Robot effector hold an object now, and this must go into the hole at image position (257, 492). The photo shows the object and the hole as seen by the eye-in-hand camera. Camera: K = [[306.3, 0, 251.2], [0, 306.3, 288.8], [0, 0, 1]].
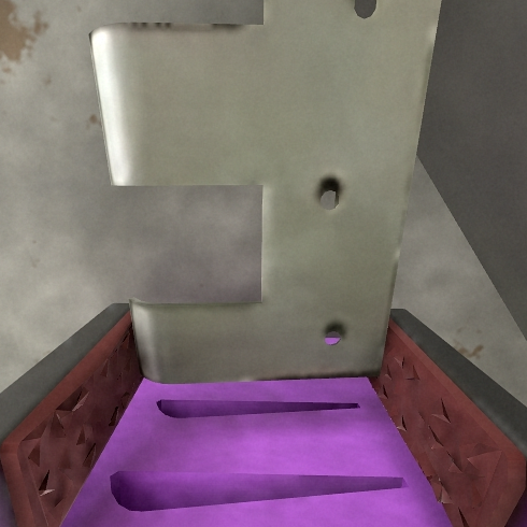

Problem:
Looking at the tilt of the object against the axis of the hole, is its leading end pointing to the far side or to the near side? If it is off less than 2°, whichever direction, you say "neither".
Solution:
far side

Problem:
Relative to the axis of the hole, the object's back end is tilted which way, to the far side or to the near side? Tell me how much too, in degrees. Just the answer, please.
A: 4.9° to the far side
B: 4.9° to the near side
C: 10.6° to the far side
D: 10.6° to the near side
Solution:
D

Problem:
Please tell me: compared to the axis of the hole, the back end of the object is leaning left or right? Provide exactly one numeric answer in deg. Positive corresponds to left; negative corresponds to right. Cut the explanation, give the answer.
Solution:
0.5

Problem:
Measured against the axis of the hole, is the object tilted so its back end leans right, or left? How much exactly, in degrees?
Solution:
0.5° left

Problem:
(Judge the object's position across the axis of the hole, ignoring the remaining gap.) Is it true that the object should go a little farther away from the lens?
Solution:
No

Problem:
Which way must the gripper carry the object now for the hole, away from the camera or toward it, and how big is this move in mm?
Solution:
Toward the camera, 12.6 mm.
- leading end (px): (258, 378)
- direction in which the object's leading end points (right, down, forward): [0.00, 0.94, 0.34]
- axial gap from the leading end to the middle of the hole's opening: 15.8 mm
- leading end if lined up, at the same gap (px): (258, 411)
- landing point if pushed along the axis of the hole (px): (257, 445)
